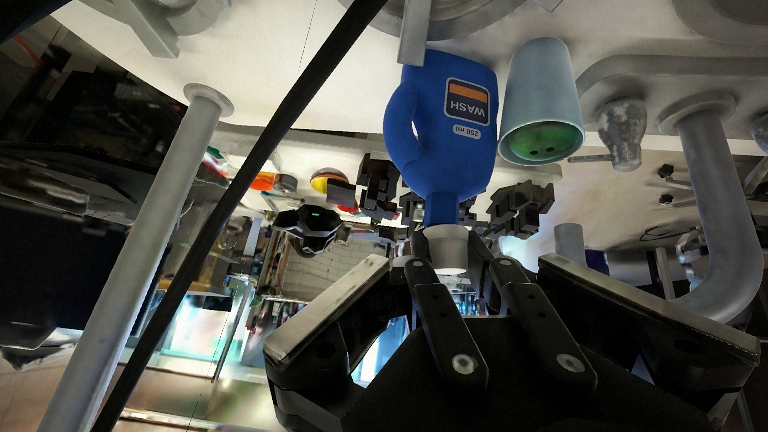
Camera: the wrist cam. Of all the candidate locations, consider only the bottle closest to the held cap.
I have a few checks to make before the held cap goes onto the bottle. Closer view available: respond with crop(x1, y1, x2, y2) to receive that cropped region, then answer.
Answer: crop(380, 190, 480, 290)
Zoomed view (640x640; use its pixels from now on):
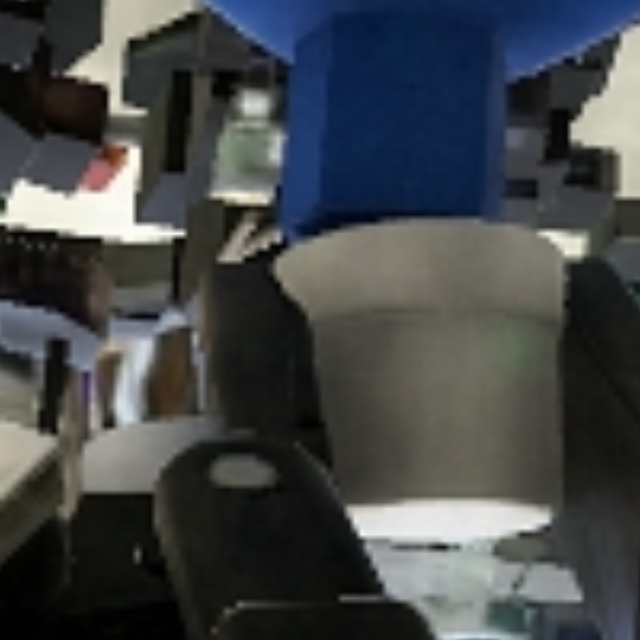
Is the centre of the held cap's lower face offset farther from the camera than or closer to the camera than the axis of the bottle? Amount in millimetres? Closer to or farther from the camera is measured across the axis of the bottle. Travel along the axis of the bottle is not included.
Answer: 3.9 mm closer
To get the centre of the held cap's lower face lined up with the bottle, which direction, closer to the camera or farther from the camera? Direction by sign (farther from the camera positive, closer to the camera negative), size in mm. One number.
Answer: +3.9
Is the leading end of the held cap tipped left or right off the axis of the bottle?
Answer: left
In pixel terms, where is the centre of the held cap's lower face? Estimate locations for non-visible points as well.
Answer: [414, 262]
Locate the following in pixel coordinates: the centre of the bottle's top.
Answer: [388, 239]
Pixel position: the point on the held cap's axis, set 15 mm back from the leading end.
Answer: [426, 429]
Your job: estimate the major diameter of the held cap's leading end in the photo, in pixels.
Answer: 292
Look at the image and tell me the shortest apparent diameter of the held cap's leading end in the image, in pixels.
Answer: 84
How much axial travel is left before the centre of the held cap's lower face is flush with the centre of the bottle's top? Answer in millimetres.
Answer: 3.3 mm
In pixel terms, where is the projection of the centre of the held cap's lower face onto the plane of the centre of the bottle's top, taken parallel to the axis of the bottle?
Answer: [417, 227]
